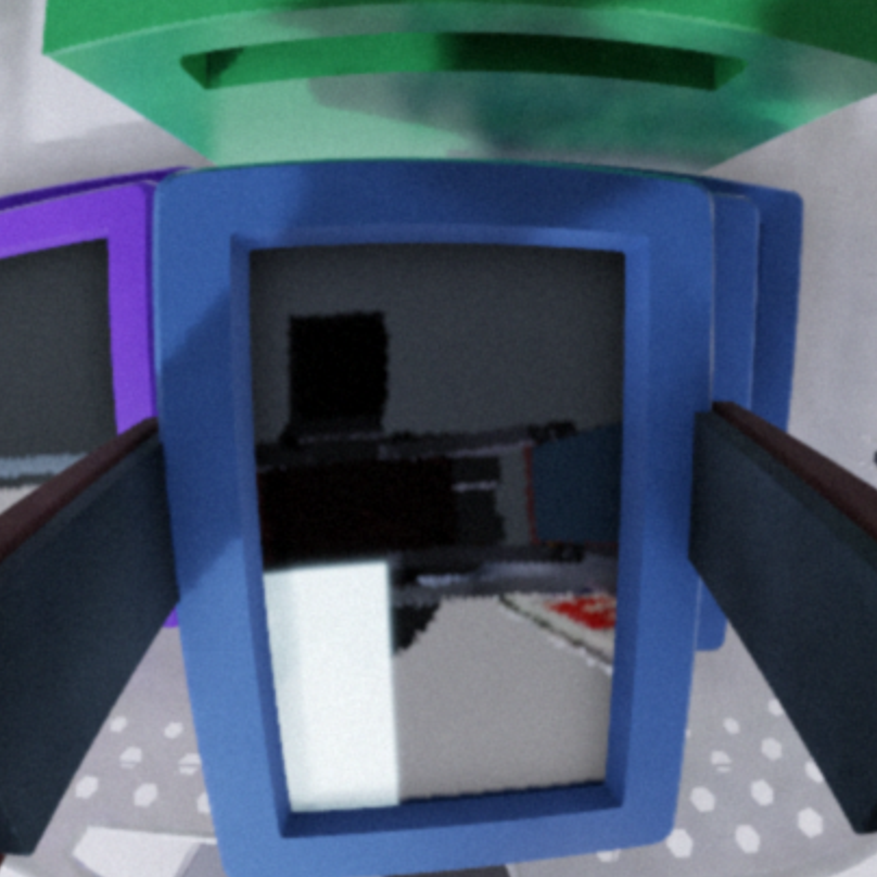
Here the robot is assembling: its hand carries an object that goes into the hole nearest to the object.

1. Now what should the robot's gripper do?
Swing the object's rear end 4° away from the viewer, pivoting on its leading end. Twist it 6° anticlockwise, as seen from its rear end. Shift the object 3.3 mm to the right. Then slide it straight in.
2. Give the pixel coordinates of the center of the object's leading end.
(439, 167)
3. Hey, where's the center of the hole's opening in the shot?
(465, 52)
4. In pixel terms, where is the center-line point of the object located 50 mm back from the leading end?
(443, 543)
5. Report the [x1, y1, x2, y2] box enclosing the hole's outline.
[171, 57, 756, 91]
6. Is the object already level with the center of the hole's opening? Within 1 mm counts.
no
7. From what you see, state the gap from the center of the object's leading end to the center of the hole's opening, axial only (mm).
16.4 mm
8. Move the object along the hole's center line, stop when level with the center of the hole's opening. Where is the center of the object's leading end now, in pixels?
(439, 53)
